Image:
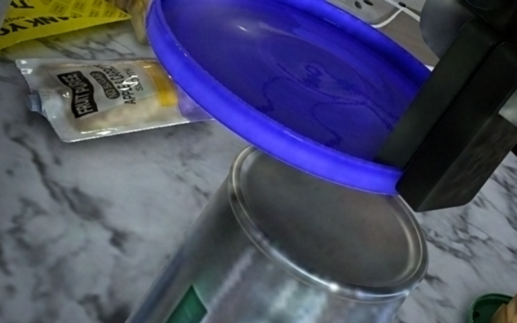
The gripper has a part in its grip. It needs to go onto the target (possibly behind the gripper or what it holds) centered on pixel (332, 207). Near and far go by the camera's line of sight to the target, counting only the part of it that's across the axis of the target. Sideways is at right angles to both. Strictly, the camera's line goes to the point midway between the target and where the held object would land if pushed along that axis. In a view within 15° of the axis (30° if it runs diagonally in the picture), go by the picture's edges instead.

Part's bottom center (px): [310, 79]
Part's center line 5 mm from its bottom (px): [319, 62]
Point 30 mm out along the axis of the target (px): [382, 129]
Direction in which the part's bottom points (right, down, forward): [-0.40, 0.74, 0.53]
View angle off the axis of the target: 57.7°
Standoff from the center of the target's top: 37.5 mm
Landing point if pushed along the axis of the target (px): [254, 186]
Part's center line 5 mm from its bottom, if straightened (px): [319, 62]

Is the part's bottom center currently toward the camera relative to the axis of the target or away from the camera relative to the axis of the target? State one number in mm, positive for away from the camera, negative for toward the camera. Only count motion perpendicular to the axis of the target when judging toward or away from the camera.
-11.4

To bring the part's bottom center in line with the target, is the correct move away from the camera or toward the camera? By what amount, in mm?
Away, 11.4 mm
